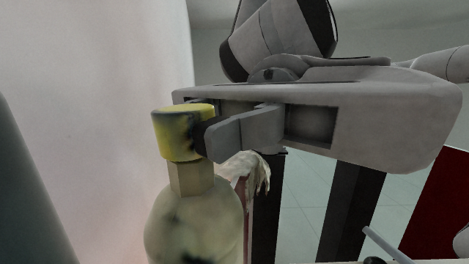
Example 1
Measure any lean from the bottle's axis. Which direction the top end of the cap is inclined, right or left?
It is inclined to the left.
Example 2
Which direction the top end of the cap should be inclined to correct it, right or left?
It should be inclined to the right.
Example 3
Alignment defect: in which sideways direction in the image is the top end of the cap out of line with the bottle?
Left
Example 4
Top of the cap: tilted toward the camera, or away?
Toward
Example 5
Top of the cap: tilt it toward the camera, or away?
Away
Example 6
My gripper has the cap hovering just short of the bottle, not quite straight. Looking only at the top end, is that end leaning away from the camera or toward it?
Toward the camera.
